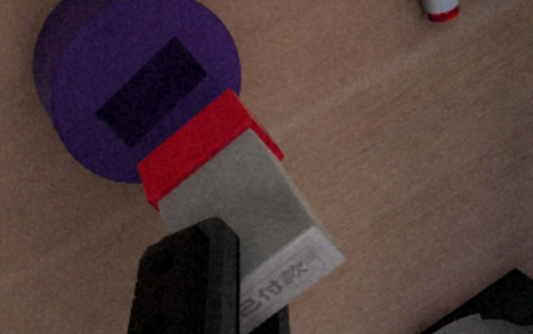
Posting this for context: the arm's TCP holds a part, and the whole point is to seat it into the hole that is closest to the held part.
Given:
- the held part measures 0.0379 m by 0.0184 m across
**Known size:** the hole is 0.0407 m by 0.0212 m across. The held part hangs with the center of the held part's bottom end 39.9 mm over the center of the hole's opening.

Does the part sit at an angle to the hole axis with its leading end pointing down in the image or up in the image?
up
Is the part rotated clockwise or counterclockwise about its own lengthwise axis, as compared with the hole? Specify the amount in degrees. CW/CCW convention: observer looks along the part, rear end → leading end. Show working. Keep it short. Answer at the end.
Across its leading end, its midline runs from [154, 181] to [246, 105]
Matched to the hole, that would run from [153, 180] to [246, 106]
So it's rolled about 1° counterclockwise
Final answer: counterclockwise, 1°
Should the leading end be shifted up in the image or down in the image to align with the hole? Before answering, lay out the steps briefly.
Leading end at [199, 144], hole at [152, 93]
Gap along the axis ≈ 39.9 mm
Pushed straight in, it lands at [155, 101]
Its miss has a component of 8.5 px down in the image
Scale that way ≈ 2.53 px/mm
Offset = 8.5 / 2.53 = 3.4 mm
Final answer: up
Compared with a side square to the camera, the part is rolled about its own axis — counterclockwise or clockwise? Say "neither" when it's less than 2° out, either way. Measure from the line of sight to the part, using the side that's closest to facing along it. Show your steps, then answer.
Across its leading end, its midline runs from [154, 181] to [246, 105]
Square to the camera, that would run from [145, 170] to [253, 117]
So it's rolled about 16° counterclockwise
Final answer: counterclockwise
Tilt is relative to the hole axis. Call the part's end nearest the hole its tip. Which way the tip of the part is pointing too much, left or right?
It points too much to the right.
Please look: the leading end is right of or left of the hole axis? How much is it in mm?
right, 1.3 mm
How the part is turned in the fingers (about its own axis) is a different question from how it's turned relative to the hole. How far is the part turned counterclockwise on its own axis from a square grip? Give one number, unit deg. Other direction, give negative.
1
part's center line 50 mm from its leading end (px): [248, 243]
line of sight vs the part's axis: 33°
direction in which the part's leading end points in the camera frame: [-0.22, -0.47, 0.85]
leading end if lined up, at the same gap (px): [196, 134]
